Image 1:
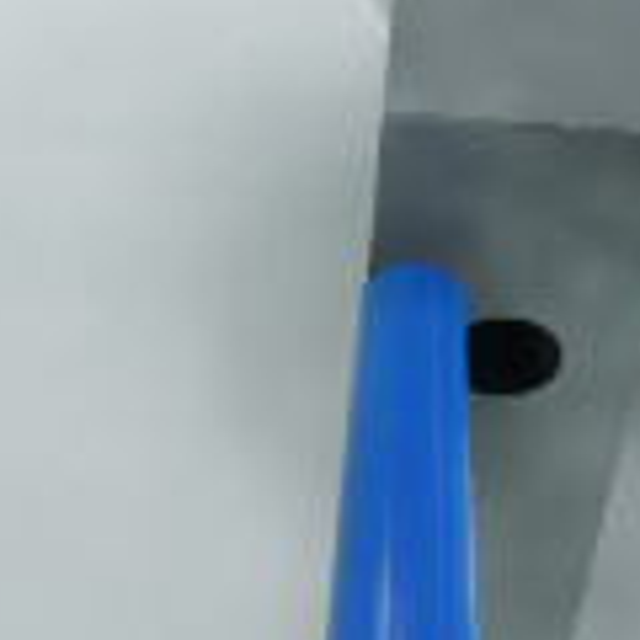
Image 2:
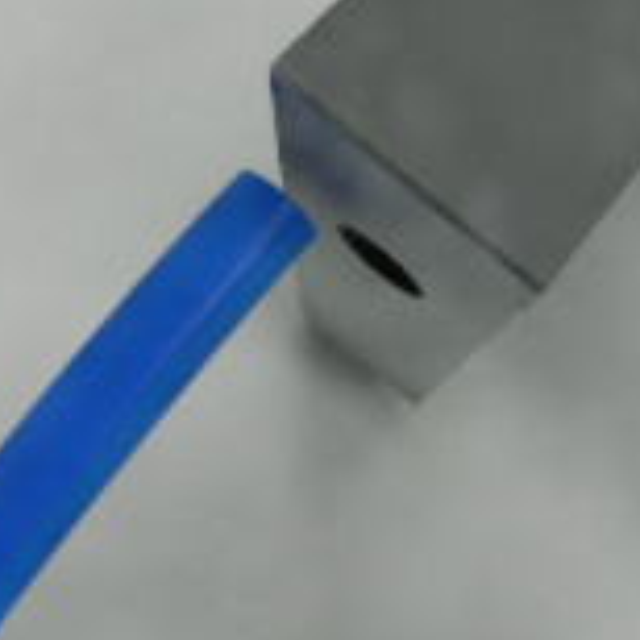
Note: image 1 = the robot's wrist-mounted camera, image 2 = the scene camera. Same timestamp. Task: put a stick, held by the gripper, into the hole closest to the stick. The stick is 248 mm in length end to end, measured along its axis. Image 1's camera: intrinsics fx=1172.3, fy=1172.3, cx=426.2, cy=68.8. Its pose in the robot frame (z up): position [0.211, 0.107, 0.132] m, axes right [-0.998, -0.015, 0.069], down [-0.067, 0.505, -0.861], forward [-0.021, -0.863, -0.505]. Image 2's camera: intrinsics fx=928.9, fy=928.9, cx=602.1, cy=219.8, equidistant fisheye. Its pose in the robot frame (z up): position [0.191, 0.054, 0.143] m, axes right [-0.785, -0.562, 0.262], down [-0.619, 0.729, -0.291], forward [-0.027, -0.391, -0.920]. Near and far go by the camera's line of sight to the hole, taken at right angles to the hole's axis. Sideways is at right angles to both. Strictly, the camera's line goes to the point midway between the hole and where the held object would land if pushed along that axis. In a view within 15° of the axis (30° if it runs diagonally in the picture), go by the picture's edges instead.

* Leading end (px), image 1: (409, 303)
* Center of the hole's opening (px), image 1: (503, 358)
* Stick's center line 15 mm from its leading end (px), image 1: (403, 451)
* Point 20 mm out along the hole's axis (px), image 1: (515, 573)
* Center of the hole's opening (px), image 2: (379, 262)
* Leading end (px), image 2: (278, 202)
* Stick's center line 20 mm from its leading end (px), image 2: (107, 395)
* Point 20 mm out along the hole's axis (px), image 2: (231, 441)
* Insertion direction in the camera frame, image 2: [0.56, -0.73, 0.39]
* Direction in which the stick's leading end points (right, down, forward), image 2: [0.55, -0.71, 0.44]
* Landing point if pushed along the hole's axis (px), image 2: (306, 172)
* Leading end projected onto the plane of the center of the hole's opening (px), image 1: (411, 274)
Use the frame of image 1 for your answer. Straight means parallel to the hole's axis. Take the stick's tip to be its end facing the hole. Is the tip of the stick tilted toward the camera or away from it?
away
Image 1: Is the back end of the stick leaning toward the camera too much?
Yes
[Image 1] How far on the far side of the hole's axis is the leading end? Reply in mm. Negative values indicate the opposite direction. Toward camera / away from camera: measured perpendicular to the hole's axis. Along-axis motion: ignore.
-8.9
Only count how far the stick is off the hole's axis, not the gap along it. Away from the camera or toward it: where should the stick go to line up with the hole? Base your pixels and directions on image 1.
Away from it
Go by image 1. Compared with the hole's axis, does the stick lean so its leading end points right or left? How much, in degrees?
0 degrees
